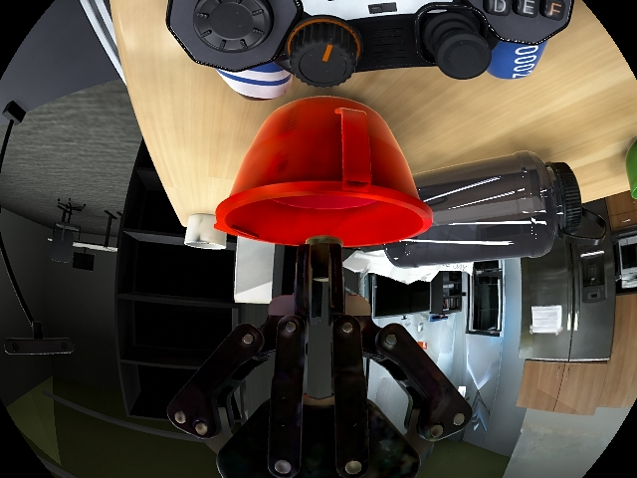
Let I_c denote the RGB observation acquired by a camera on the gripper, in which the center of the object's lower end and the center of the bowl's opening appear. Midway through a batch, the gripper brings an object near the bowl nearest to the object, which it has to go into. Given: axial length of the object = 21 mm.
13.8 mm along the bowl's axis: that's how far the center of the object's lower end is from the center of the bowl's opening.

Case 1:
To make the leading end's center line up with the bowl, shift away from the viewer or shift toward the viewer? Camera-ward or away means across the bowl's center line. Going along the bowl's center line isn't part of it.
away
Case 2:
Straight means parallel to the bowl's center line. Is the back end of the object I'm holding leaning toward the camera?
Yes.
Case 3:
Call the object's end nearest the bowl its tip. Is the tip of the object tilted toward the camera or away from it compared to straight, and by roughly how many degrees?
Away from the camera, 11°
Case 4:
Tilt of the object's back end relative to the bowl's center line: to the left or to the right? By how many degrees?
0°
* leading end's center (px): [324, 242]
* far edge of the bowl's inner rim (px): [323, 246]
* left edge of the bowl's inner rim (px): [231, 229]
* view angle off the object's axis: 69°
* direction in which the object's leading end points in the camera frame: [0.03, -0.93, 0.37]
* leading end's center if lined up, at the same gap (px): [323, 250]
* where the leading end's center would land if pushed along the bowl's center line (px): [324, 218]
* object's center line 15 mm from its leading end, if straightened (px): [323, 269]
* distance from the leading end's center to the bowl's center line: 30.6 mm
